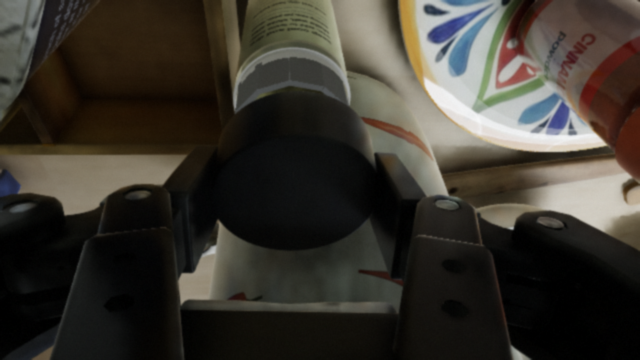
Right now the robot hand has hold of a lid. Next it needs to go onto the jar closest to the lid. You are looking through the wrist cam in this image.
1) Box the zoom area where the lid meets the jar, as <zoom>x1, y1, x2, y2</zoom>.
<zoom>90, 10, 380, 300</zoom>
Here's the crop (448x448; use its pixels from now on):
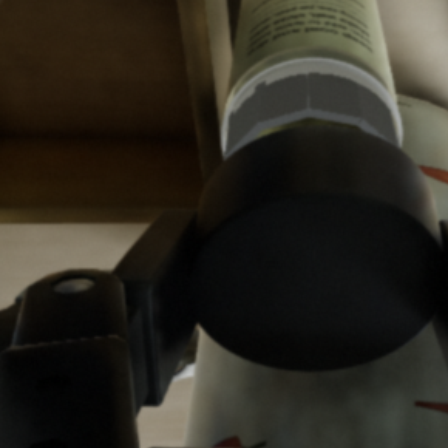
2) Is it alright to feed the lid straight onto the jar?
No. Move the lid 4 mm away from the camera. Then push it straight on.
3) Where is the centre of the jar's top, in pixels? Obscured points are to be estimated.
(315, 192)
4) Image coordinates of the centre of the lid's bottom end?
(317, 226)
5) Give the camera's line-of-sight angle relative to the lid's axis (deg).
41 degrees
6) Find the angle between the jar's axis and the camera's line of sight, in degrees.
38 degrees
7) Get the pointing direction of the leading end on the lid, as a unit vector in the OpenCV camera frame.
[-0.06, -0.70, 0.71]
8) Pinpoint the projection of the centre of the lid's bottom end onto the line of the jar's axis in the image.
(316, 242)
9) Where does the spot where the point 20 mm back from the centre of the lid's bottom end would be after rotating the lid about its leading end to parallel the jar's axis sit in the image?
(319, 297)
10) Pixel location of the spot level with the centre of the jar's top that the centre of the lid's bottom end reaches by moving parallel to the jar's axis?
(315, 177)
